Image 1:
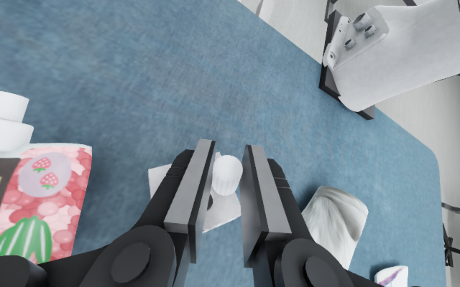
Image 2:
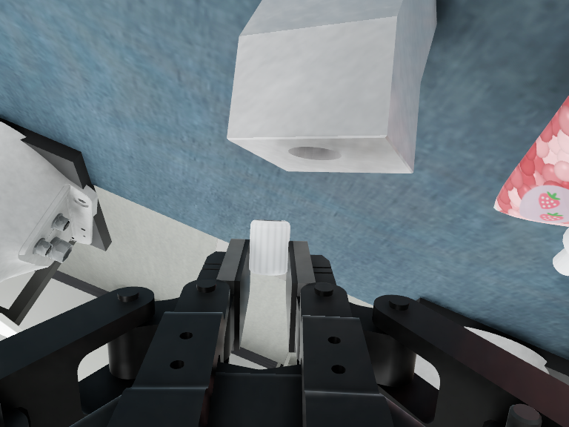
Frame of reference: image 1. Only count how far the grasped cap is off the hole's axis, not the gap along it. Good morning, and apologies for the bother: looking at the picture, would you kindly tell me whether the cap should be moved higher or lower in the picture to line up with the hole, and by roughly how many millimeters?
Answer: Lower, by 2 mm

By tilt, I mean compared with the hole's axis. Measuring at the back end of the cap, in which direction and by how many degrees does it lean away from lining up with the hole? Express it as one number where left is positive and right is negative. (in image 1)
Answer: +3°

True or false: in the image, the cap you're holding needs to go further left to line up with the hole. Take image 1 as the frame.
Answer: True

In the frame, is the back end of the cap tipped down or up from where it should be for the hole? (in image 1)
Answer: up
